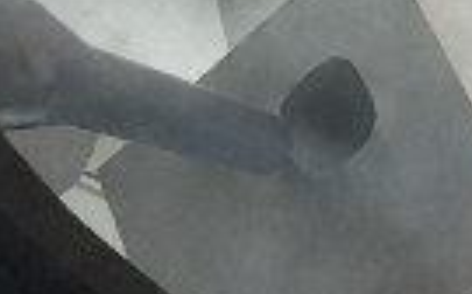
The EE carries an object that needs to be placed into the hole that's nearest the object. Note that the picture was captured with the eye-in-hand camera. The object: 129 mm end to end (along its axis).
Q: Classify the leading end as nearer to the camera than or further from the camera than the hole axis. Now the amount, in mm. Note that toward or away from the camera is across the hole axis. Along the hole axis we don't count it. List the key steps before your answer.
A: Leading end at [273, 146], hole at [326, 117]
Gap along the axis ≈ 1.1 mm
Pushed straight in, it lands at [281, 149]
Its miss has a component of 33.0 px further from the camera
Scale that way ≈ 8.15 px/mm
Offset = 33.0 / 8.15 = 4.0 mm
Answer: 4.0 mm further
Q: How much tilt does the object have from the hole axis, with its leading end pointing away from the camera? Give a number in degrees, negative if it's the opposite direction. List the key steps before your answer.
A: If it were straight, the object would be seen about 42° from end-on
It's seen about 44° from end-on
Its rear end leans 44 - 42 = 2° further from the camera, so its leading end points nearer to the camera
Answer: -2
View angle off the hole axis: 41°
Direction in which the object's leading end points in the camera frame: [0.77, 0.23, 0.59]
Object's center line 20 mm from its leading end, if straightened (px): [125, 100]
